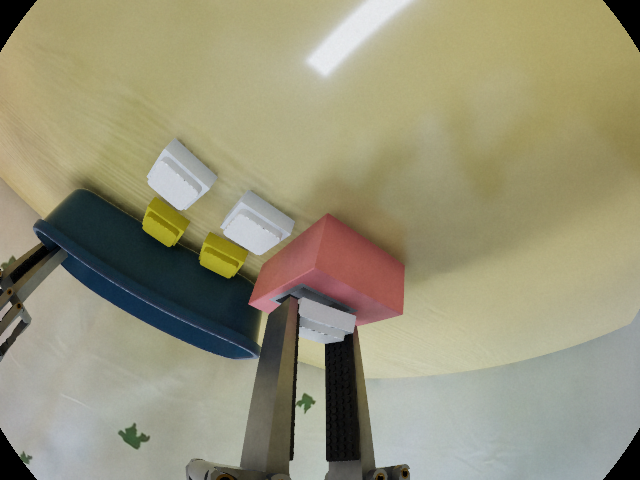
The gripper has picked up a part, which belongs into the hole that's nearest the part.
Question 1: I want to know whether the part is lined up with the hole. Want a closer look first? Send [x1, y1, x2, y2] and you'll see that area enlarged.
[240, 250, 390, 400]
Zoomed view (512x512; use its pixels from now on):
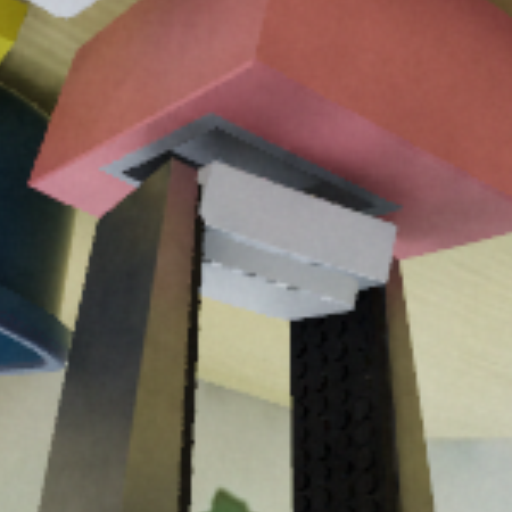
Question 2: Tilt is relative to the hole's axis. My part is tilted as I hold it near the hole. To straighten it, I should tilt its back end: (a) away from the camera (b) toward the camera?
b
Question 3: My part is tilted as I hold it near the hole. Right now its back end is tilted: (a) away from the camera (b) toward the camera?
a
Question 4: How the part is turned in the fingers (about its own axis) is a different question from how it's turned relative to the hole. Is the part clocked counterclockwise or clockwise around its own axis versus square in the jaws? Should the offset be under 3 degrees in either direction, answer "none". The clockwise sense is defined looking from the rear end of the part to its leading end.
counterclockwise
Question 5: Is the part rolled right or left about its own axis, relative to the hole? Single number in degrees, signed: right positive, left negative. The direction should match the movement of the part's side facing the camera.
-10.4
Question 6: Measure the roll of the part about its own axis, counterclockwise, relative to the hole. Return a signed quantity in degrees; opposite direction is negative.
10.4
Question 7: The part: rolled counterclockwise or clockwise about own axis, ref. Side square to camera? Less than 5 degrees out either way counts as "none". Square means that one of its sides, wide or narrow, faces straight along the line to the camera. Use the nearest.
clockwise
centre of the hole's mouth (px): (244, 190)
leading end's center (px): (267, 212)
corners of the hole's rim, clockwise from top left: (120, 172), (217, 127), (378, 205), (265, 238)
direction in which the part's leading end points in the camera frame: [0.22, -0.82, 0.53]
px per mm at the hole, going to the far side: 2.2
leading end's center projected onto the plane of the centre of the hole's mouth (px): (272, 187)
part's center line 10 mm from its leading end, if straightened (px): (254, 269)
